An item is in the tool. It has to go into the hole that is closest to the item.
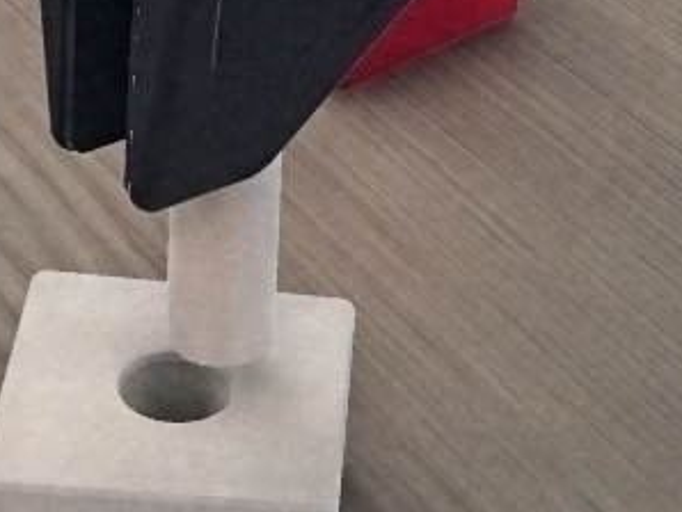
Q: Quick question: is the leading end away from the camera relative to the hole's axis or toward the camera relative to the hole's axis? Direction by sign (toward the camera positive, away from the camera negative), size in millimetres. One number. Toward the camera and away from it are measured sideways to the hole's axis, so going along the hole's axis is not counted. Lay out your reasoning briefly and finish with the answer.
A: Leading end at (220, 337), hole at (176, 383)
Gap along the axis ≈ 3.5 mm
Pushed straight in, it lands at (218, 371)
Its miss has a component of 14.3 px away from the camera
Scale that way ≈ 7.13 px/mm
Offset = 14.3 / 7.13 = 2.0 mm
Answer: -2.0
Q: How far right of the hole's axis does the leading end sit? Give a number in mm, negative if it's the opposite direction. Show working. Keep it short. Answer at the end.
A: Leading end at (220, 337), hole at (176, 383)
Gap along the axis ≈ 3.5 mm
Pushed straight in, it lands at (218, 371)
Its miss has a component of 41.5 px right
Scale that way ≈ 11.89 px/mm
Offset = 41.5 / 11.89 = 3.5 mm
Answer: 3.5
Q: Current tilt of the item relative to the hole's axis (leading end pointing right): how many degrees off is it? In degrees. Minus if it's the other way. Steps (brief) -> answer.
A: Leading end at (220, 337)
10 mm back along its center line: (223, 239)
If it were straight, that would be at (226, 238)
The difference has a component of 2.5 px left
At about 12.17 px/mm, that's 2.5 / 12.17 = 0.2 mm
Its back end leans asin(0.2 / 10) = 1° that way, so its leading end points right
Answer: 1
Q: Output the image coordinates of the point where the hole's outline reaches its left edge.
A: (119, 381)
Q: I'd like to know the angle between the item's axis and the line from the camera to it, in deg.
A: 53°
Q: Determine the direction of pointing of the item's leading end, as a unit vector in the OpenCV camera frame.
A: [-0.06, 0.86, 0.50]
